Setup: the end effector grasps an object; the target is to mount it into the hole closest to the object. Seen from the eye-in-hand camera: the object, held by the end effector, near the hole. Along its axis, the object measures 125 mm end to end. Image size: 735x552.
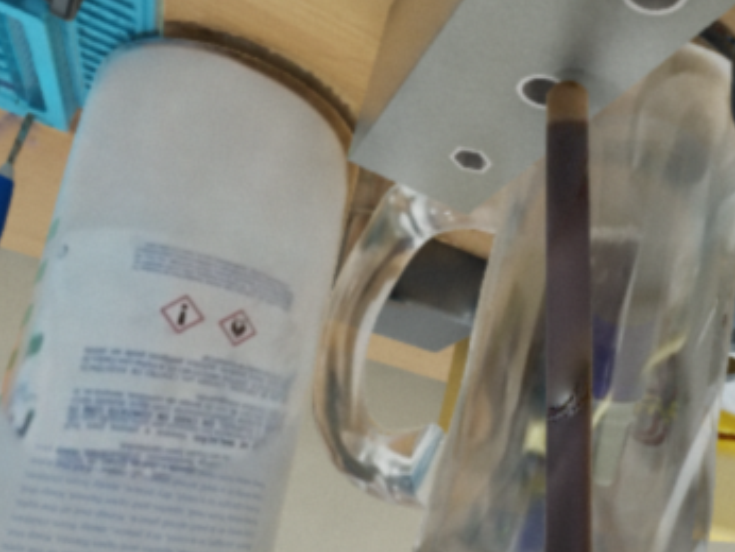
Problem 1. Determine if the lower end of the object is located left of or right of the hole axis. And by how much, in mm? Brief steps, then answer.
Leading end at [567, 89], hole at [544, 92]
Gap along the axis ≈ 2.8 mm
Pushed straight in, it lands at [569, 77]
Its miss has a component of 22.1 px right
Scale that way ≈ 5.17 px/mm
Offset = 22.1 / 5.17 = 4.3 mm
Final answer: 4.3 mm right
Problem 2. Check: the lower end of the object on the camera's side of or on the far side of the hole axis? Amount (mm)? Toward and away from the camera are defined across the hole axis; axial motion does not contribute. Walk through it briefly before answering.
Leading end at [567, 89], hole at [544, 92]
Gap along the axis ≈ 2.8 mm
Pushed straight in, it lands at [569, 77]
Its miss has a component of 20.5 px towards the camera
Scale that way ≈ 3.48 px/mm
Offset = 20.5 / 3.48 = 5.9 mm
Final answer: 5.9 mm to the camera's side
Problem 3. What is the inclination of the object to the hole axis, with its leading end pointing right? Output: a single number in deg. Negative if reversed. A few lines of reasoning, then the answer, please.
Leading end at [567, 89]
50 mm back along its center line: [567, 340]
If it were straight, that would be at [519, 335]
The difference has a component of 48.1 px right
At about 5.84 px/mm, that's 48.1 / 5.84 = 8.2 mm
Its back end leans asin(8.2 / 50) = 9° that way, so its leading end points left
Final answer: -9
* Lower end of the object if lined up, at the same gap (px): [541, 104]
